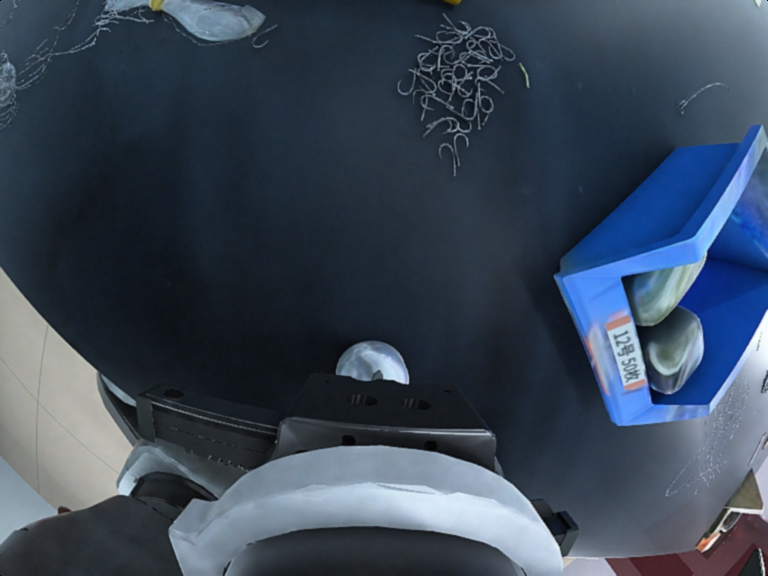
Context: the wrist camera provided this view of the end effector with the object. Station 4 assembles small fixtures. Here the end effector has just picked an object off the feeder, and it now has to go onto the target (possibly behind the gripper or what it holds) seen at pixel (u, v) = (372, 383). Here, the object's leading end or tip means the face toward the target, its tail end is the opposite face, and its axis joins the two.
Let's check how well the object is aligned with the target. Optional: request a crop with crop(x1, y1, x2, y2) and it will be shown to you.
crop(300, 310, 450, 460)
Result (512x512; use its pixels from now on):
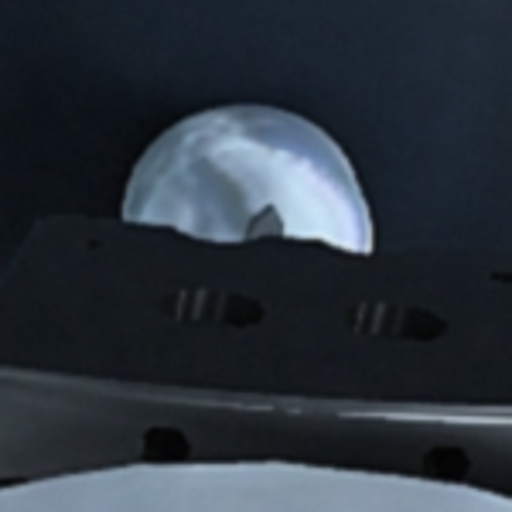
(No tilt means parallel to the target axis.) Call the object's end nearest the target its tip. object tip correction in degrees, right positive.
-7
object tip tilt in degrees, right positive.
7
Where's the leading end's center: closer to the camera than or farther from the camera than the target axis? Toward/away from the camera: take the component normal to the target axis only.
Closer
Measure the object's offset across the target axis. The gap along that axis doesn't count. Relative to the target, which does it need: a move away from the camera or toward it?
away
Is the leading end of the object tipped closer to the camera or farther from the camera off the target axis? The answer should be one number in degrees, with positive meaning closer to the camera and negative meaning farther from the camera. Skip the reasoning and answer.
-1
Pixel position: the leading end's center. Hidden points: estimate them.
(255, 261)
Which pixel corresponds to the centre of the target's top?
(248, 251)
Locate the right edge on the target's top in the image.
(369, 229)
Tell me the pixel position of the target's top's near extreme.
(228, 142)
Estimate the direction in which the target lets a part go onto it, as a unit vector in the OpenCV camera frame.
[-0.12, -0.22, 0.97]
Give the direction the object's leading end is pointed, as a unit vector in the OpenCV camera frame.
[0.01, -0.21, 0.98]
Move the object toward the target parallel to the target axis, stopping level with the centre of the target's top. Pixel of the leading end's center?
(250, 236)
